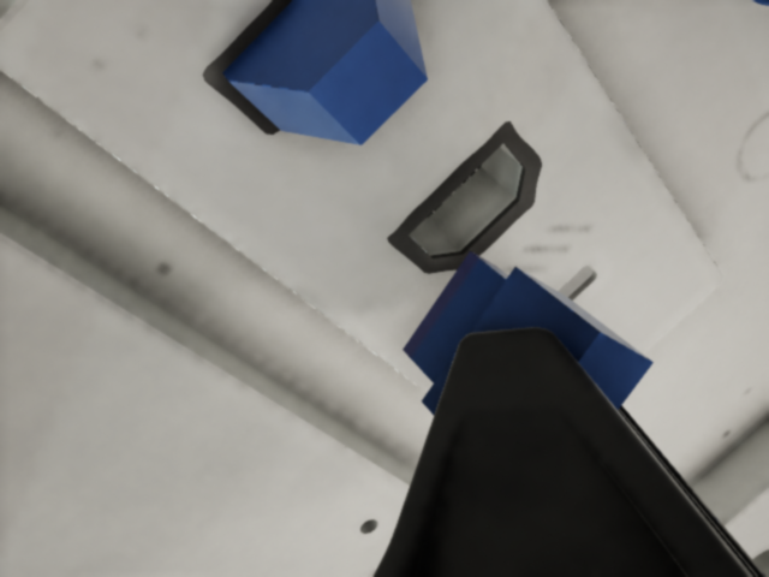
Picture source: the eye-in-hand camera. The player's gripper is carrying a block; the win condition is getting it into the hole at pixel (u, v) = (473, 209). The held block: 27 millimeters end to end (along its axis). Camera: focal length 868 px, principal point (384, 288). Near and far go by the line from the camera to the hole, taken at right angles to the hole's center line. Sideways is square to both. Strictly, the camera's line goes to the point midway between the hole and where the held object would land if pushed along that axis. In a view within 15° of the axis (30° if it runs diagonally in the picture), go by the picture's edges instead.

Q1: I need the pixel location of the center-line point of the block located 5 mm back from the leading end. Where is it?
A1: (473, 328)
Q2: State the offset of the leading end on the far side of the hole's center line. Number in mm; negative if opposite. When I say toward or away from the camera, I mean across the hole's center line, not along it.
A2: 3.7
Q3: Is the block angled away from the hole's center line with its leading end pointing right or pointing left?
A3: left
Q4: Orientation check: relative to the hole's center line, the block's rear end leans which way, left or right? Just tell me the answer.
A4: right
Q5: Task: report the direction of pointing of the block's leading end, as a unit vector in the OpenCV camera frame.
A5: [-0.46, -0.46, 0.75]
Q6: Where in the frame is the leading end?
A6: (454, 310)
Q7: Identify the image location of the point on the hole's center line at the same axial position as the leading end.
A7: (504, 239)
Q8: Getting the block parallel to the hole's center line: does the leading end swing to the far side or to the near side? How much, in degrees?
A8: 0 deg
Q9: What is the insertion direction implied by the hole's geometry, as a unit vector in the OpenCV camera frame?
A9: [-0.39, -0.53, 0.75]
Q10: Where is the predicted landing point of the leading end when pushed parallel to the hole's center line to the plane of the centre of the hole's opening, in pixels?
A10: (427, 277)
